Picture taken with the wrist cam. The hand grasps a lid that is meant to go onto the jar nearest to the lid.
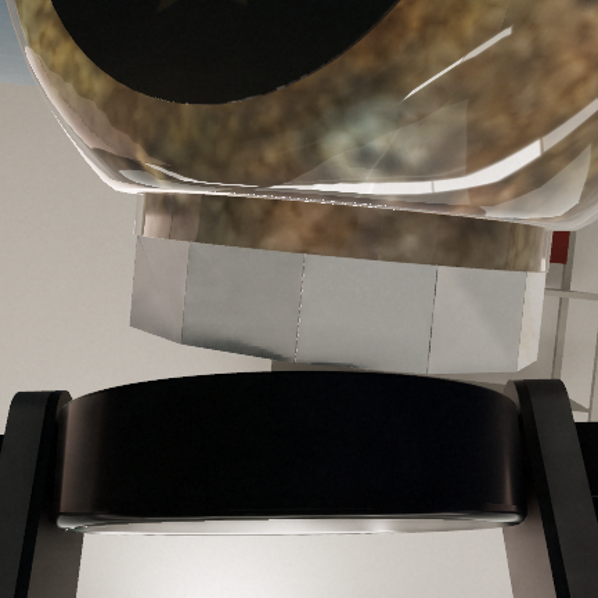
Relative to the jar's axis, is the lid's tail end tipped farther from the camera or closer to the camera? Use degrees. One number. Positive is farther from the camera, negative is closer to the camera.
-21
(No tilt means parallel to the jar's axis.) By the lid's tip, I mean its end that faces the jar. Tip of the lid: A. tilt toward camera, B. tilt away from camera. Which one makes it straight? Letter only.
A
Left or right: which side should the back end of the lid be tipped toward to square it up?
Left
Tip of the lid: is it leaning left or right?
Left.
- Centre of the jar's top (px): (329, 336)
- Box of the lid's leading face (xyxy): [61, 369, 514, 445]
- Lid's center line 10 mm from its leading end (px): (288, 489)
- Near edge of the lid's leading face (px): (271, 370)
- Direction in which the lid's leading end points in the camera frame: [-0.01, -0.94, 0.33]
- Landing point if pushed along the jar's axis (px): (294, 333)
